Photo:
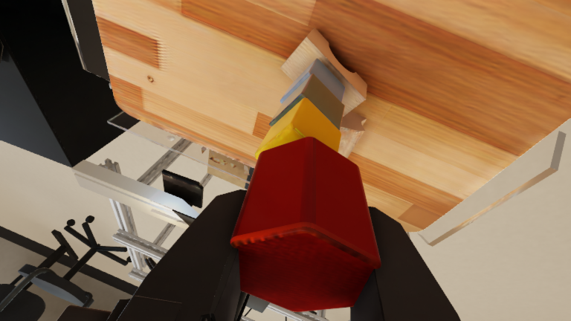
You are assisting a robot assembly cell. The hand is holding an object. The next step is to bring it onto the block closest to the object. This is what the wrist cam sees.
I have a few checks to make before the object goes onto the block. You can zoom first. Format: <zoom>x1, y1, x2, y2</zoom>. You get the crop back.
<zoom>130, 11, 440, 321</zoom>
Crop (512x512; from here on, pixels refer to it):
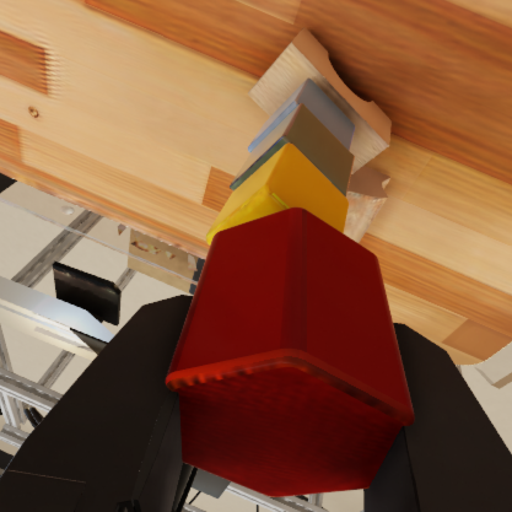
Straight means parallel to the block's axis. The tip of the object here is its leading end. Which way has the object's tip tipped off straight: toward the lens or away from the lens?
Away from the lens, by 7°.
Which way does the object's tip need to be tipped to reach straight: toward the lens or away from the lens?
Toward the lens, by 7°.
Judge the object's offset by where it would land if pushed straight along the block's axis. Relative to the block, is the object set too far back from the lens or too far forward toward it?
Too far forward toward the lens, 8 mm.
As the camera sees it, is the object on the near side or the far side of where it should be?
the near side
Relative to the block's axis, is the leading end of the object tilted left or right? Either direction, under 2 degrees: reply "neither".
left
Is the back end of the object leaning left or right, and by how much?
Right, 9°
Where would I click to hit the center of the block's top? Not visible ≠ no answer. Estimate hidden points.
[268, 249]
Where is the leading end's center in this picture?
[288, 279]
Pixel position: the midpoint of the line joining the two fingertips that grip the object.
[286, 342]
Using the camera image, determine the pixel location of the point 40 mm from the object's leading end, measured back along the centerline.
[279, 437]
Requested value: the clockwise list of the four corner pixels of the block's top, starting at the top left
[203, 241], [266, 188], [339, 257], [269, 297]
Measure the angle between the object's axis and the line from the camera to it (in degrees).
40 degrees
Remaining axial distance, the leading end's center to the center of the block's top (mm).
16 mm
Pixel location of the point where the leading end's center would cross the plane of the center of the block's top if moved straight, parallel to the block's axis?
[302, 238]
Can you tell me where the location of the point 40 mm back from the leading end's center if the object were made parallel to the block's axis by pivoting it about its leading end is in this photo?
[237, 438]
